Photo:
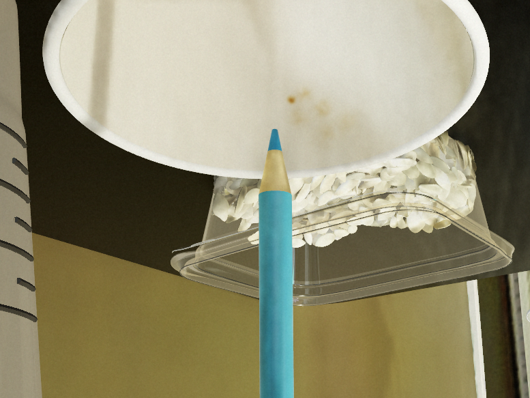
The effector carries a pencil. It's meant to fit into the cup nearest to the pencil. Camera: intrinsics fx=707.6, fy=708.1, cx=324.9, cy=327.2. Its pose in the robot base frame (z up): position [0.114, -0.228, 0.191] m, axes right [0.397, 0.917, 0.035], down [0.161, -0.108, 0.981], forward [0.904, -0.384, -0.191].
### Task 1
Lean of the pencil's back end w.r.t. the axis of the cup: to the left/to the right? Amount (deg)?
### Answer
left, 1 degree

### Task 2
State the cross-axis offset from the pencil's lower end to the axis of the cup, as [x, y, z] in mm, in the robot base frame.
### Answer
[-5.3, 2.0, 0.0]

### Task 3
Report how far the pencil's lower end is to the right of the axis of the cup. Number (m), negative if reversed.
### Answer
0.001

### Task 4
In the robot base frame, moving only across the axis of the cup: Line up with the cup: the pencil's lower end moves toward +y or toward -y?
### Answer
+y

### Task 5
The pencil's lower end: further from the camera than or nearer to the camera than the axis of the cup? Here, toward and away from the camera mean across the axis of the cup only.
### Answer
further

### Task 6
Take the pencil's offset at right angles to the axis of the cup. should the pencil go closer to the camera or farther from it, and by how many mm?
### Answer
closer to the camera, 6 mm

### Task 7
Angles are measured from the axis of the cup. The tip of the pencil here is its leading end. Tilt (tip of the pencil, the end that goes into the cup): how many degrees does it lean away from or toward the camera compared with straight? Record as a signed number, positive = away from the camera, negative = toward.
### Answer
-6°

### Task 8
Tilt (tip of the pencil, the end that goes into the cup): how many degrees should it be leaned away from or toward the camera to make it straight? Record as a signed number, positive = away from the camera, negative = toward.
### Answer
6°

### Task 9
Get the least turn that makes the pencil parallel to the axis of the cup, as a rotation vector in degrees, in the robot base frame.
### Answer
[-3, -5, 0]

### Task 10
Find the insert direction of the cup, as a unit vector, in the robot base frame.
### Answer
[0.00, 0.00, -1.00]

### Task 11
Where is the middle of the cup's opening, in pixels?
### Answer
(271, 95)

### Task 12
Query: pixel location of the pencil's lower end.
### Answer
(274, 128)

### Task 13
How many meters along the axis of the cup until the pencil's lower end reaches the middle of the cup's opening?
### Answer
0.005 m

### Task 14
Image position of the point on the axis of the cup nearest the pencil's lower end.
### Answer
(271, 115)

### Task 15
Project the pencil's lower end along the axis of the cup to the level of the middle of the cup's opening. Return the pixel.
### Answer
(274, 108)
